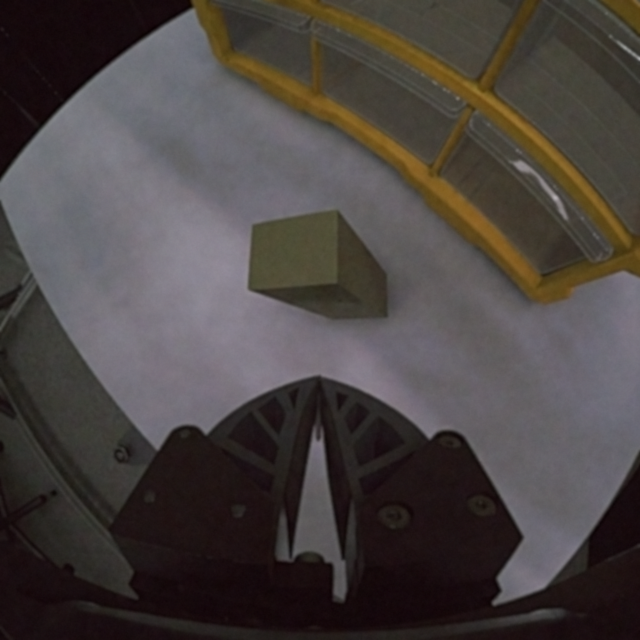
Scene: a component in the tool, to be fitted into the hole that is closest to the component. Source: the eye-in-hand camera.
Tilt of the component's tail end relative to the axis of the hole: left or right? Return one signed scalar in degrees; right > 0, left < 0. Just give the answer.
-0.1

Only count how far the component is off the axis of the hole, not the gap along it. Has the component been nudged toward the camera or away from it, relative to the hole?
Toward it
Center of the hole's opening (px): (325, 289)
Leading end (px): (319, 378)
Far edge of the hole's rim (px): (325, 291)
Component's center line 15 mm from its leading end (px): (318, 417)
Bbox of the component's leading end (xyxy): [311, 377, 327, 378]
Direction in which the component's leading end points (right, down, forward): [0.02, -0.99, 0.12]
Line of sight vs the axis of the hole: 77.6°
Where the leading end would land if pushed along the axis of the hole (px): (321, 285)
